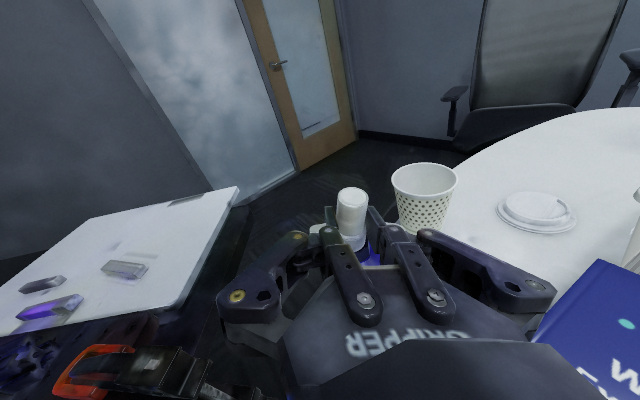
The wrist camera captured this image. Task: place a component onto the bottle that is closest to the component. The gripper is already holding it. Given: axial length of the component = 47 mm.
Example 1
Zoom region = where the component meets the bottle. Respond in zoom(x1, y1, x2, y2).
zoom(300, 170, 400, 270)
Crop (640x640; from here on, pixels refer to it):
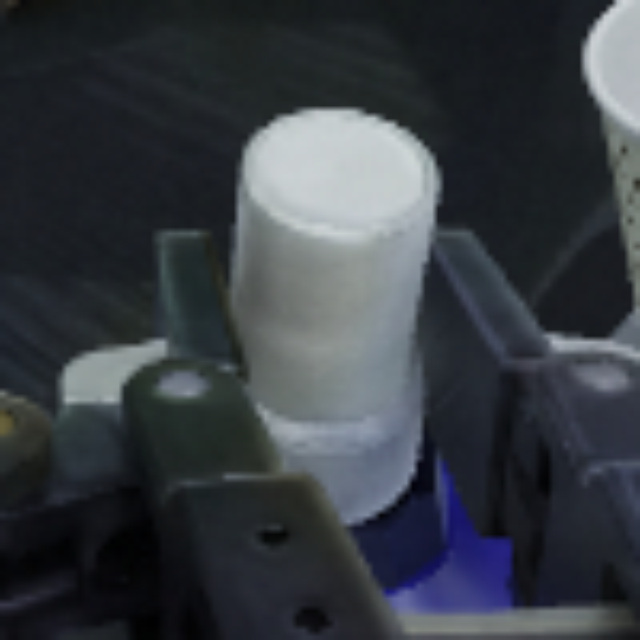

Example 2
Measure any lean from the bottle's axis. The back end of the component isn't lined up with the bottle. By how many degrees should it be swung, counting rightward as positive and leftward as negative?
-13°

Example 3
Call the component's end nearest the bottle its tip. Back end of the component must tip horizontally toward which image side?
Left

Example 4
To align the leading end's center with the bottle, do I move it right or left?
right

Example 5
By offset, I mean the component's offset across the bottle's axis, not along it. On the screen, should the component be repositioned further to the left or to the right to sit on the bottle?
It should be repositioned further to the right.

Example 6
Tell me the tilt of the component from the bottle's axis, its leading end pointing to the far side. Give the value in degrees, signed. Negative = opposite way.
8

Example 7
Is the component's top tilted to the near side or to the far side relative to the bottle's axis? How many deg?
8° to the near side
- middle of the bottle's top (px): (353, 465)
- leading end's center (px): (305, 437)
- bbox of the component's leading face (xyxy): [195, 355, 416, 530]
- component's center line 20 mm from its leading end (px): (318, 334)
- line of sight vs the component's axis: 38°
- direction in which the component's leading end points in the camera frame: [0.00, 0.75, 0.67]
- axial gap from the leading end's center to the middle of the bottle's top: 6 mm
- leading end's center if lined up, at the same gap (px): (346, 434)
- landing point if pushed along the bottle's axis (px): (312, 468)
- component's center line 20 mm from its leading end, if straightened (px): (277, 324)
